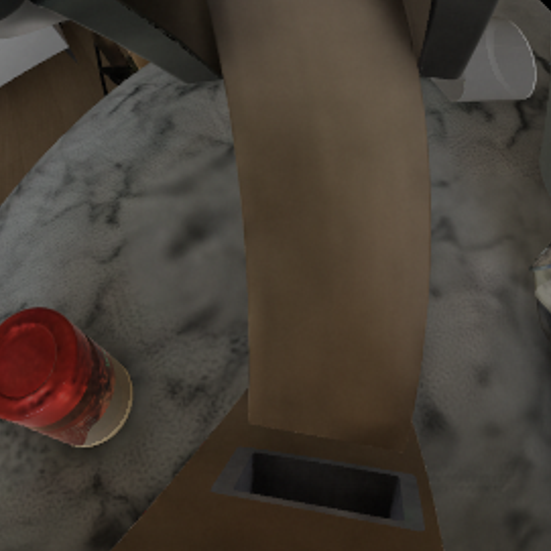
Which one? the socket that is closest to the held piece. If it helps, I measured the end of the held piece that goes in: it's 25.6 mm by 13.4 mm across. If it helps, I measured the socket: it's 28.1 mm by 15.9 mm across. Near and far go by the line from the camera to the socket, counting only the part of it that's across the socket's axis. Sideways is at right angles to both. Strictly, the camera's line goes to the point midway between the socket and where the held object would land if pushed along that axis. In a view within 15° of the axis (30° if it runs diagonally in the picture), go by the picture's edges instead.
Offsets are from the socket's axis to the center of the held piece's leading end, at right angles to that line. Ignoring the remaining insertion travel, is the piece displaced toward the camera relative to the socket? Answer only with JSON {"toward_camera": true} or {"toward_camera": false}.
{"toward_camera": false}
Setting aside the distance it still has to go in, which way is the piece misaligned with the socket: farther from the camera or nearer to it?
Farther
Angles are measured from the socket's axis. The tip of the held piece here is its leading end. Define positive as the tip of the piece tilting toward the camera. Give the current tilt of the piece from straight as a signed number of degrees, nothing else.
-8
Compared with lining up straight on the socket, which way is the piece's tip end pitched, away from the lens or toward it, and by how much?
Away from the lens, 8°
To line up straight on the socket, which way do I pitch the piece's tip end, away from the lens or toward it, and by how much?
Toward the lens, 8°
